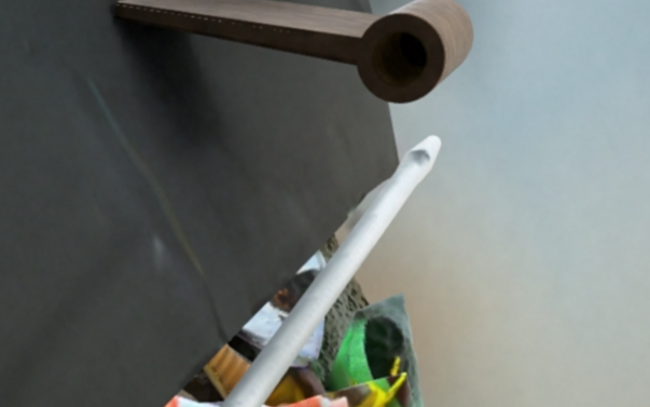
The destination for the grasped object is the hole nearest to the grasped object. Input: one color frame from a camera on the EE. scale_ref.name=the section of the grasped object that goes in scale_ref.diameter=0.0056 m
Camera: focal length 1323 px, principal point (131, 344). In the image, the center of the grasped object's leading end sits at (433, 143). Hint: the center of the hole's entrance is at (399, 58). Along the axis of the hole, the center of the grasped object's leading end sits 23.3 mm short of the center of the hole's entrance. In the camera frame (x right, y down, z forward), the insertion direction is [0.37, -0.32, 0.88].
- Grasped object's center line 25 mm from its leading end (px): (398, 192)
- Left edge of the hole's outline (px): (373, 57)
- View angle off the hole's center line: 12.6°
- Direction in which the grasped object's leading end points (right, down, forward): [0.42, -0.46, 0.78]
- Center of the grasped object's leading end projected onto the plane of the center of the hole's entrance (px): (451, 122)
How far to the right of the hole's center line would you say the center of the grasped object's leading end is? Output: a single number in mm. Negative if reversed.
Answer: 12
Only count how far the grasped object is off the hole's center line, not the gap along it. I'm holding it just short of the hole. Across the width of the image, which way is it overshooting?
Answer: To the right.
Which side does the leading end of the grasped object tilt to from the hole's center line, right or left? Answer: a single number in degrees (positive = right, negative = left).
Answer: 4.0
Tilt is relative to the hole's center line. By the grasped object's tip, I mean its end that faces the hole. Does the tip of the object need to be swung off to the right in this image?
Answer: No.
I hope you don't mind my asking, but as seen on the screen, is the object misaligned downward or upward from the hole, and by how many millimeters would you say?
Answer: Downward, 12 mm
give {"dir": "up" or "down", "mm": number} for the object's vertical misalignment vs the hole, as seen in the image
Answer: {"dir": "down", "mm": 12}
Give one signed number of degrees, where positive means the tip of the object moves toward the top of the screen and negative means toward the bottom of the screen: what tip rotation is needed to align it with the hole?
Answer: -9.8
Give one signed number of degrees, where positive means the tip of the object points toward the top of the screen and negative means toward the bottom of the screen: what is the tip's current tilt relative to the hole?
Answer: 9.8
